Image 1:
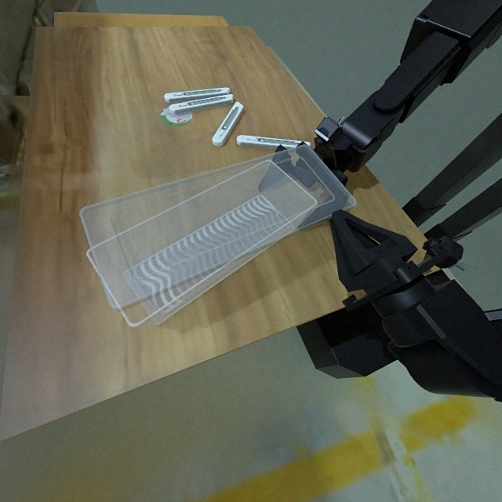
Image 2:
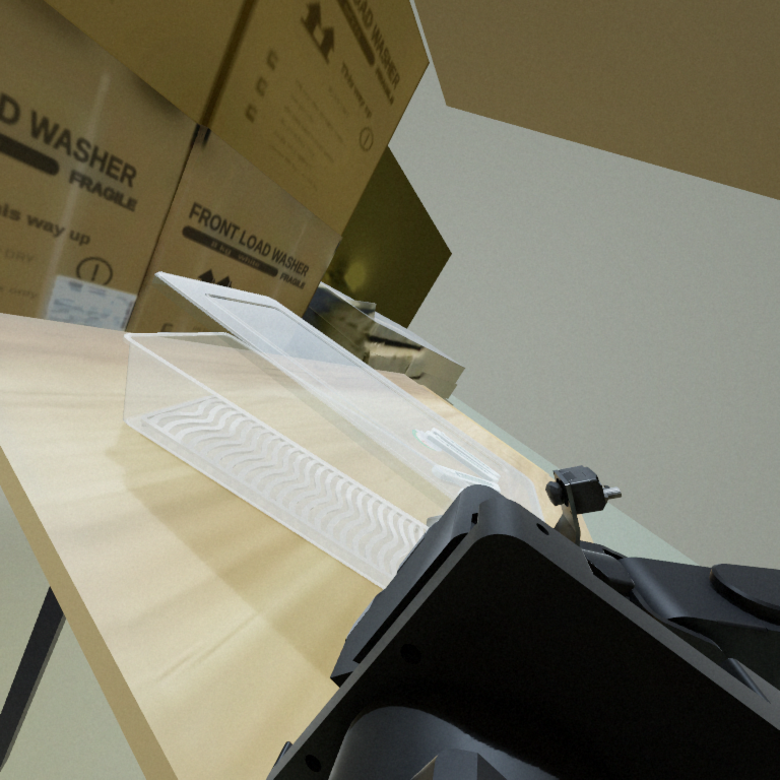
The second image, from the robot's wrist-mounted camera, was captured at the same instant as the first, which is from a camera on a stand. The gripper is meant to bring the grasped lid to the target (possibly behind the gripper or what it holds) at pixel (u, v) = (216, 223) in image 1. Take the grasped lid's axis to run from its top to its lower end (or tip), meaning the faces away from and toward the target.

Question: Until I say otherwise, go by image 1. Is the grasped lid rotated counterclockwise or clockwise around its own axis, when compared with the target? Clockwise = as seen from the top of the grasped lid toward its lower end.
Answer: clockwise
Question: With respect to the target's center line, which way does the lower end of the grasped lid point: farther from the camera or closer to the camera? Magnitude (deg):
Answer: 2° farther
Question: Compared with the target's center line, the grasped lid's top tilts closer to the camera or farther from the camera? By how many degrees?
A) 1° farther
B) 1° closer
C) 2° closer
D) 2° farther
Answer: C
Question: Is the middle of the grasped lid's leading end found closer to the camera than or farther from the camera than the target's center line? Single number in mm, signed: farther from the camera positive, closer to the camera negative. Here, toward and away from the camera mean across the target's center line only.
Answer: -8
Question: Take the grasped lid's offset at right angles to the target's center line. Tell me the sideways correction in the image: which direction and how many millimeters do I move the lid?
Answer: Left, 20 mm
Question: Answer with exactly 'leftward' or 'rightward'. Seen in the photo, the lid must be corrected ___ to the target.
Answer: leftward
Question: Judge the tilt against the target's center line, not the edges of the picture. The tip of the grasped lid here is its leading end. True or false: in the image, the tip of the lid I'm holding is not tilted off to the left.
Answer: False
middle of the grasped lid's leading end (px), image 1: [234, 210]
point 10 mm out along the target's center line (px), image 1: [216, 218]
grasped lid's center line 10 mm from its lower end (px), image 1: [235, 204]
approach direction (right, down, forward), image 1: [-0.11, 0.49, 0.86]
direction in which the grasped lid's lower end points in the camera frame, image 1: [-0.15, 0.46, 0.88]
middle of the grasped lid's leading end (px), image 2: [358, 397]
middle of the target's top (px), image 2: [330, 424]
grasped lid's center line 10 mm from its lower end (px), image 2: [365, 385]
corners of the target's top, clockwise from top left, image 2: [117, 332], [227, 332], [471, 485], [492, 569]
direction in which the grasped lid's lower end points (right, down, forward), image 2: [-0.51, 0.81, 0.28]
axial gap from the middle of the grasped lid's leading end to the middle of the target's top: 38 mm
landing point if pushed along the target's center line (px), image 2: [333, 439]
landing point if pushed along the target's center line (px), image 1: [232, 229]
